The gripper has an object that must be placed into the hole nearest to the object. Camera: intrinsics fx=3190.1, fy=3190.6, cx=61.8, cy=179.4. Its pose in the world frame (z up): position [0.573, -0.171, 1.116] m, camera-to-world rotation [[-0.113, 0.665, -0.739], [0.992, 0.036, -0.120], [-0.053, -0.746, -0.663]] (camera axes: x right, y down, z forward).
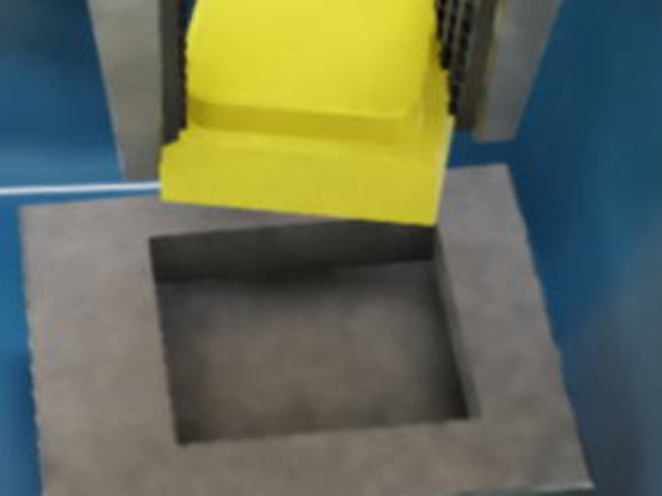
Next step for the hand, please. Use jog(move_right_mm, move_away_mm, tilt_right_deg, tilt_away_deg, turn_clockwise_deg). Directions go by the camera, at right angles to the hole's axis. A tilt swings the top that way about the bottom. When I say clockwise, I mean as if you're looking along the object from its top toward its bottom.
jog(-1.0, -1.4, 1, 1, -16)
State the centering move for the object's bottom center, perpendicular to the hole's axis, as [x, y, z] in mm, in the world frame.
[1.5, -0.9, 0.0]
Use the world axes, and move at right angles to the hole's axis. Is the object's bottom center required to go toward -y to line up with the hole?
yes
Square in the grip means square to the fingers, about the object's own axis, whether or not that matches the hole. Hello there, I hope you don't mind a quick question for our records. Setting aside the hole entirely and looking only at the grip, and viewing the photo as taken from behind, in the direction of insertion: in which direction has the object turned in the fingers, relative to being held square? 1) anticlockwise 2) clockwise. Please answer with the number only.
2
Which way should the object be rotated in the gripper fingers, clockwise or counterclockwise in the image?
Counterclockwise
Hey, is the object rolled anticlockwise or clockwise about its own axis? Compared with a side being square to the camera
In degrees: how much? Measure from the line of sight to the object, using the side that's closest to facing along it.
clockwise, 10 degrees
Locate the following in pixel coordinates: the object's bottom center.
(317, 123)
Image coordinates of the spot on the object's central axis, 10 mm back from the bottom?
(316, 58)
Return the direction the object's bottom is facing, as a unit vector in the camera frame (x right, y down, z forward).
[0.07, 0.74, 0.67]
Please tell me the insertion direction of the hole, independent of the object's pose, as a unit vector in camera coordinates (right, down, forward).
[0.05, 0.75, 0.66]
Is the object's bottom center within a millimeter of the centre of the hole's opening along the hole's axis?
no
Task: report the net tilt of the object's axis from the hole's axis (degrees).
1 degree
